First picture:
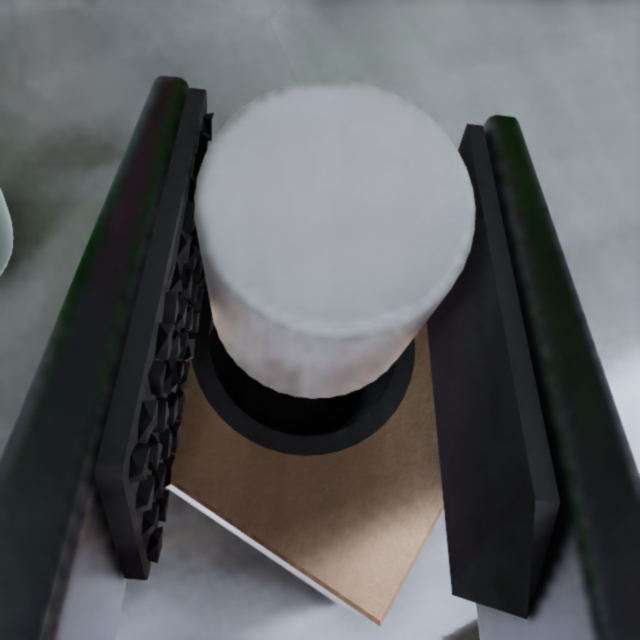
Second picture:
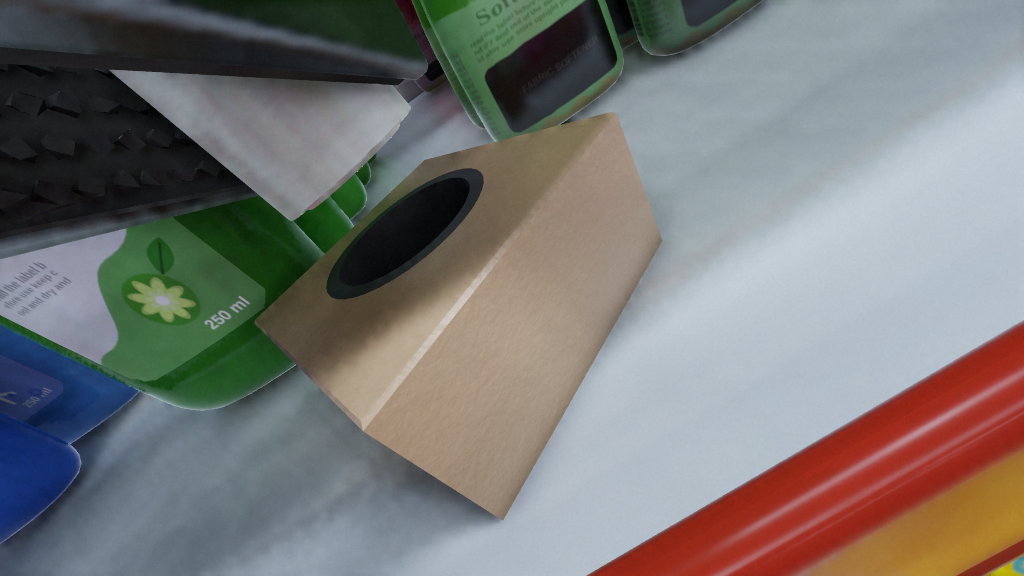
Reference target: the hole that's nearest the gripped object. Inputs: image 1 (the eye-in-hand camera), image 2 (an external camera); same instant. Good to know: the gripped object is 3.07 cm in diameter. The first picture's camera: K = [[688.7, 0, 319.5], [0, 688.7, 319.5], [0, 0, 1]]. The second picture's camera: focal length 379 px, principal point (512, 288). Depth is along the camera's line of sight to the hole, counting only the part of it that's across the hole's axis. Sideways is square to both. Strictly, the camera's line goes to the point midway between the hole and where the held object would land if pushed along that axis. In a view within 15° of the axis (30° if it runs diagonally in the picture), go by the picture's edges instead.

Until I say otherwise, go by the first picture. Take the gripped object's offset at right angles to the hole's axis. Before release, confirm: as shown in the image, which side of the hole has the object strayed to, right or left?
Left

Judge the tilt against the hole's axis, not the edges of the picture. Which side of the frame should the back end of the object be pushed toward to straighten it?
Right

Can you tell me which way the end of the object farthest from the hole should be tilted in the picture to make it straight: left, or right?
Right

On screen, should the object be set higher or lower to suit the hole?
lower
